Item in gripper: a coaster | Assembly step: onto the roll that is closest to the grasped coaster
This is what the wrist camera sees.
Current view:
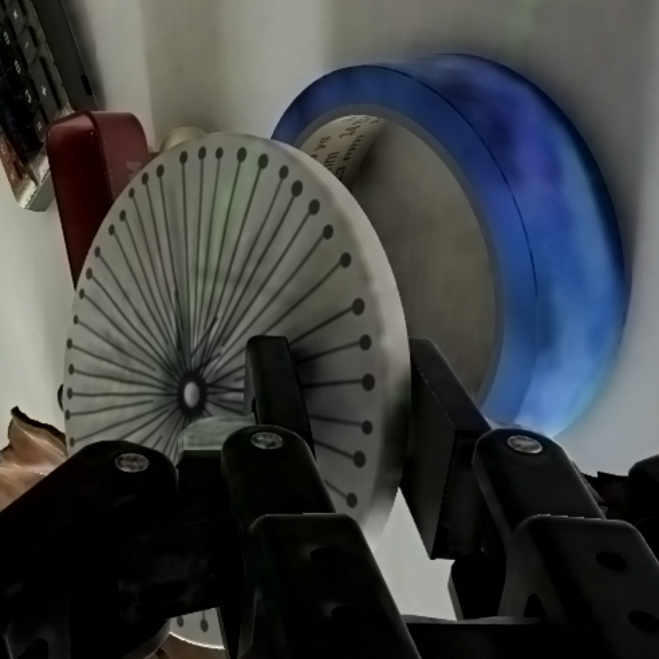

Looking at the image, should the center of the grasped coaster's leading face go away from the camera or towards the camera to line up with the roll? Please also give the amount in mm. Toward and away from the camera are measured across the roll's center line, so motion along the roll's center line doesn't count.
Away, 0.5 mm
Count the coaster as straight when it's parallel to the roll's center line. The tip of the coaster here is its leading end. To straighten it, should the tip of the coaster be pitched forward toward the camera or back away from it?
The tip should be pitched forward toward the camera.
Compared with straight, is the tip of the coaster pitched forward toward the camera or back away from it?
The tip is pitched back away from the camera.
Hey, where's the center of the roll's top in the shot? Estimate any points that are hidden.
(368,282)
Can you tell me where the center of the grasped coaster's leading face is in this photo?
(217,388)
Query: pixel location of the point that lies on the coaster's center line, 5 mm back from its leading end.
(198,388)
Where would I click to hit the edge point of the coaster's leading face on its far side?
(88,408)
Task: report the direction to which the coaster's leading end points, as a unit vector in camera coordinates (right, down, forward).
[0.80, 0.02, 0.60]
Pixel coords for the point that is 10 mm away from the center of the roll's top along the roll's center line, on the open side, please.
(333,291)
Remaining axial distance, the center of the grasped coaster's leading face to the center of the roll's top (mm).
45.2 mm
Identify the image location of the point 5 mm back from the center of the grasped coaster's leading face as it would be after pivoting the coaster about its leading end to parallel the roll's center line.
(196,394)
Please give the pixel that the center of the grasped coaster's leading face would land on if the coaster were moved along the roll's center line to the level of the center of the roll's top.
(385,336)
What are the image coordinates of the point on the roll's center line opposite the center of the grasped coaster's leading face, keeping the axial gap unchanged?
(199,328)
